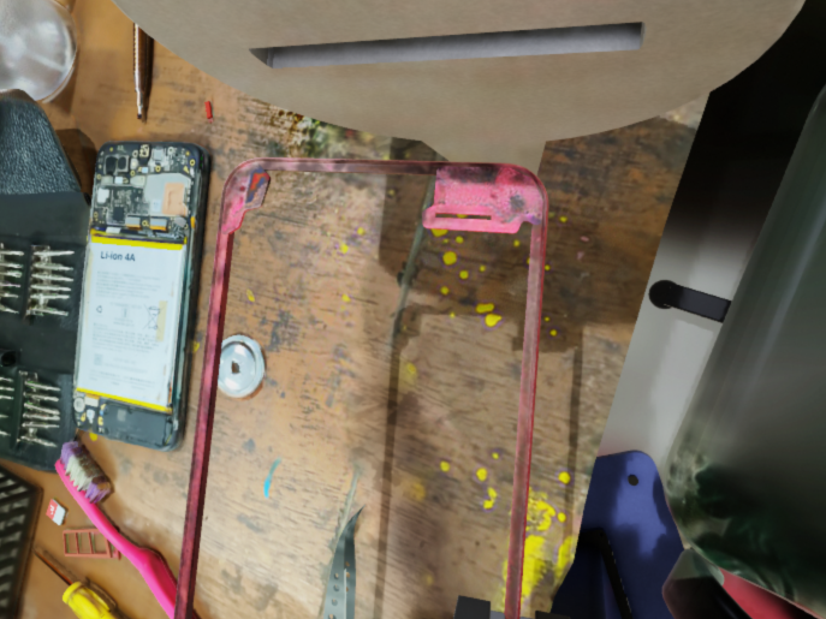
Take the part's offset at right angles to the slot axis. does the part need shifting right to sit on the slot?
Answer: yes

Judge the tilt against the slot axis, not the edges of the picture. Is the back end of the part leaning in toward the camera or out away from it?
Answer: toward

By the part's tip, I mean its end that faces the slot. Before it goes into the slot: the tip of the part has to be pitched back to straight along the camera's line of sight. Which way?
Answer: Toward the lens

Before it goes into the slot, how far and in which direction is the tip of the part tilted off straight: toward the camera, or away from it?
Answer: 4° away from the camera

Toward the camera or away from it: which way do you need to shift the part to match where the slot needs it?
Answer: Toward

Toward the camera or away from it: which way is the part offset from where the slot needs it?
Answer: Away

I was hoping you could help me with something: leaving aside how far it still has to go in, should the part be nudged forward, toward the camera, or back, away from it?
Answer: forward
